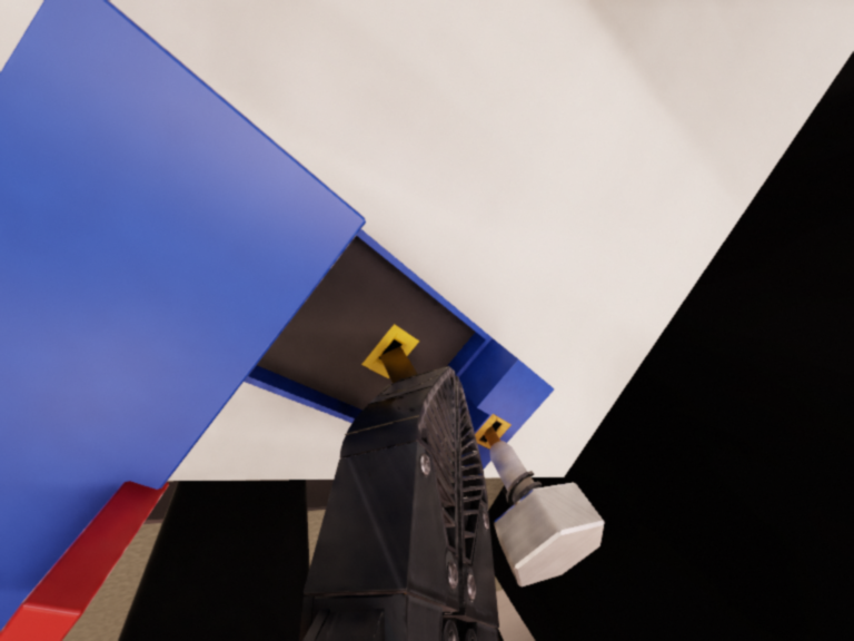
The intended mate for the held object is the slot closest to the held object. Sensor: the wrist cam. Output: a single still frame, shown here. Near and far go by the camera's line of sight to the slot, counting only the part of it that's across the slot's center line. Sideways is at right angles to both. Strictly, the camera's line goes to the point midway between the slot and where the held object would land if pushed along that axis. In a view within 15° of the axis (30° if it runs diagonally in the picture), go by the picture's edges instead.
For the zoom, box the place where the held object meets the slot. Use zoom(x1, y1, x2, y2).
zoom(340, 300, 460, 420)
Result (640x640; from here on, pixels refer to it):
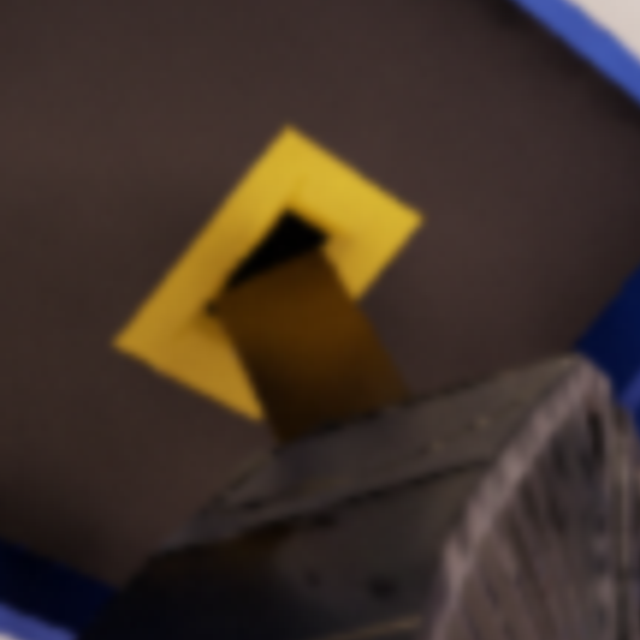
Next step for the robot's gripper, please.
Turn the held object 31° counterclockwise, as seen from its back end. Then slide it straight in.
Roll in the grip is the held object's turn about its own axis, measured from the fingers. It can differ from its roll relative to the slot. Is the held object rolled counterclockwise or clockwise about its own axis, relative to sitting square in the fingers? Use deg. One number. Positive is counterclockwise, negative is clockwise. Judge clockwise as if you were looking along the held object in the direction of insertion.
-14
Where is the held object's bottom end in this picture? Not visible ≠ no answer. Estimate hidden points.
x=272, y=289
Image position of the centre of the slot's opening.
x=271, y=280
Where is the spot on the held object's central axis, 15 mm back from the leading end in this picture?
x=321, y=378
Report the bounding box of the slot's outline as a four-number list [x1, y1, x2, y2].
[192, 201, 349, 357]
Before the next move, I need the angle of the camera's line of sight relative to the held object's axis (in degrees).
35°
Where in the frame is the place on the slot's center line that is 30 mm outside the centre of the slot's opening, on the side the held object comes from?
x=375, y=469
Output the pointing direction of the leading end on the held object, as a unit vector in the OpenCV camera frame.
[-0.38, -0.41, 0.83]
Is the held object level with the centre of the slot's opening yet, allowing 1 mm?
Yes
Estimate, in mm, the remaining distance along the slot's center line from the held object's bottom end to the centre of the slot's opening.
0.7 mm
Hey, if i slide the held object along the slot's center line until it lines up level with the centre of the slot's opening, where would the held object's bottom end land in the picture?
x=270, y=286
